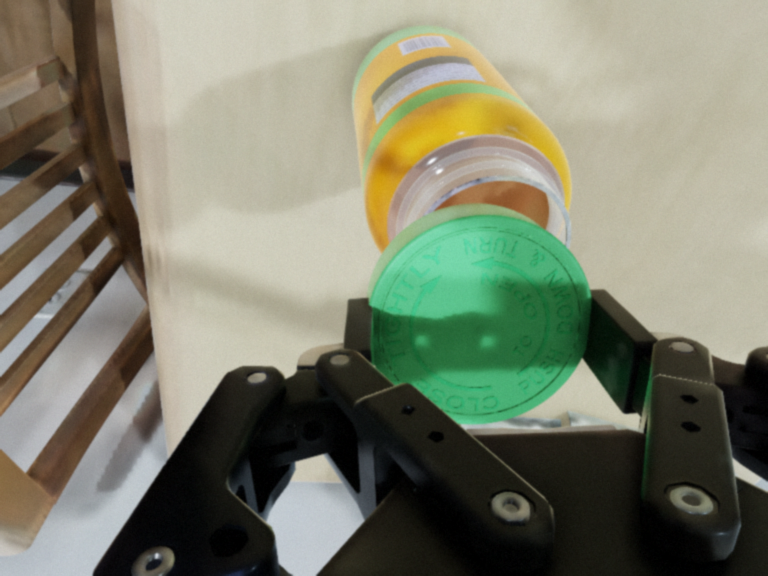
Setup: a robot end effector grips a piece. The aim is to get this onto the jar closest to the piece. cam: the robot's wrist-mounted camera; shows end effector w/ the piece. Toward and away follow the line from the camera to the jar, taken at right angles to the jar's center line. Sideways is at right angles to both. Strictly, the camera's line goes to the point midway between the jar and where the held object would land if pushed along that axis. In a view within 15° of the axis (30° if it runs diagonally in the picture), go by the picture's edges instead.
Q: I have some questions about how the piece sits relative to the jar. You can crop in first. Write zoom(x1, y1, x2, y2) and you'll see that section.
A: zoom(220, 60, 670, 510)
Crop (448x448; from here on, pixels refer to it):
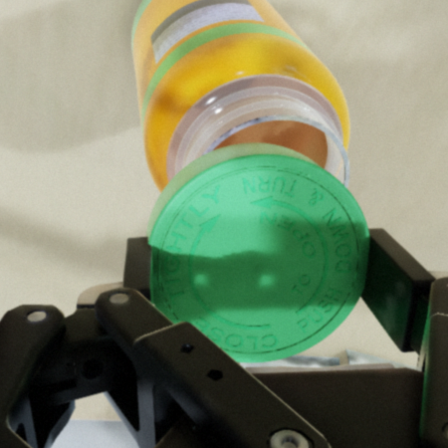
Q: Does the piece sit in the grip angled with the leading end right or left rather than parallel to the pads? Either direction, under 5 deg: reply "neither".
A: neither
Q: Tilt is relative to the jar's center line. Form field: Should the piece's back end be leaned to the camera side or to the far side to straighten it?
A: The back end should be leaned 19° to the far side.
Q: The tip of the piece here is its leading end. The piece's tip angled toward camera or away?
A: away
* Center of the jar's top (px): [268, 191]
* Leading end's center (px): [248, 245]
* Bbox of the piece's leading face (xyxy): [145, 142, 350, 335]
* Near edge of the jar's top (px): [245, 123]
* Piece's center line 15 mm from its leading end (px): [256, 262]
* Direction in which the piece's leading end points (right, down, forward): [-0.02, -0.32, 0.95]
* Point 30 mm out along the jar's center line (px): [290, 242]
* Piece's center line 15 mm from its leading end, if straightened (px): [257, 275]
